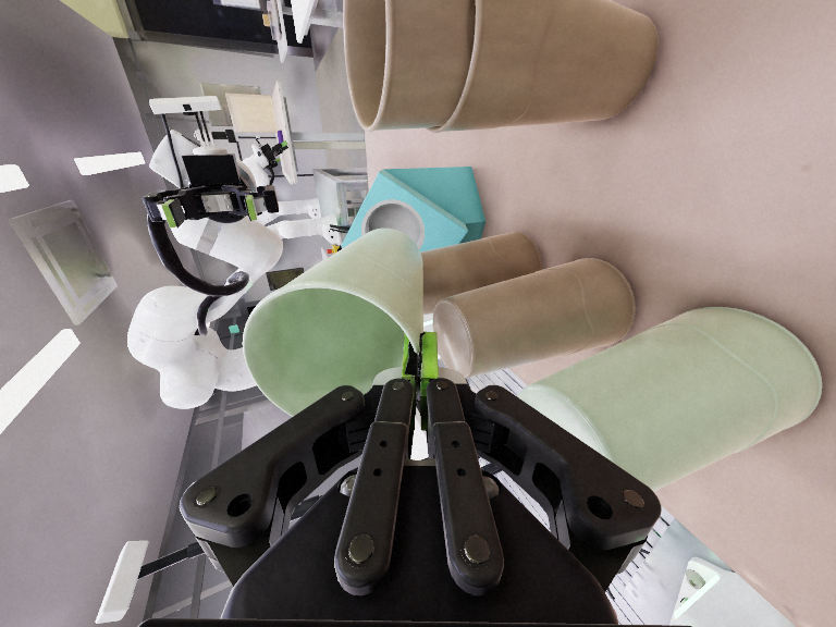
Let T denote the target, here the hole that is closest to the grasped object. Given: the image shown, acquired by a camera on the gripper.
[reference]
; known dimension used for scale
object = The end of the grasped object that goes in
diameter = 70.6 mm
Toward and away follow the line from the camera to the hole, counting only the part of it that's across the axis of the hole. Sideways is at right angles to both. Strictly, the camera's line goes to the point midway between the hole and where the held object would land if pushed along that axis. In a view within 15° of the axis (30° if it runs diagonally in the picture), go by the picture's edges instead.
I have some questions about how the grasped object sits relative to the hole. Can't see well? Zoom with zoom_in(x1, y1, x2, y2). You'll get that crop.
zoom_in(260, 130, 530, 400)
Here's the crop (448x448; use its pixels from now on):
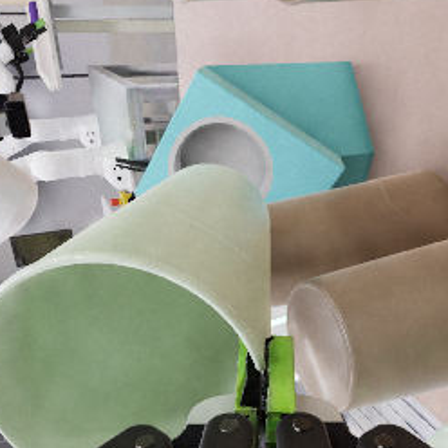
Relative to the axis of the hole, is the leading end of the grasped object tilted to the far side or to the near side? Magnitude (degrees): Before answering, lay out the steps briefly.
If it were straight, the grasped object would be seen about 21° from end-on
It's seen about 21° from end-on
Its tail end leans 21 - 21 = 0°
Answer: 0°
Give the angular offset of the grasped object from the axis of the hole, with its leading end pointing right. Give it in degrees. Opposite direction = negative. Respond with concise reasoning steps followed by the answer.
Leading end at (211, 222)
50 mm back along its center line: (194, 255)
If it were straight, that would be at (200, 257)
The difference has a component of 6.4 px left
At about 2.09 px/mm, that's 6.4 / 2.09 = 3.1 mm
Its tail end leans asin(3.1 / 50) = 4° that way, so its leading end points right
Answer: 4
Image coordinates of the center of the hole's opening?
(220, 171)
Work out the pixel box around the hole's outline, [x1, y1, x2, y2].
[174, 122, 267, 216]
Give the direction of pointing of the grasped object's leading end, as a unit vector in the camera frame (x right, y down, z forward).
[0.08, -0.46, 0.88]
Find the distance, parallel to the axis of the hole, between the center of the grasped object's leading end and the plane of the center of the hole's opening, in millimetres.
Can't tell exactly at this size: roughly 94 to 136 mm. A closer look would settle it.
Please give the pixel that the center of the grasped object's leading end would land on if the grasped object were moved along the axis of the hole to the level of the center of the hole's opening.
(228, 169)
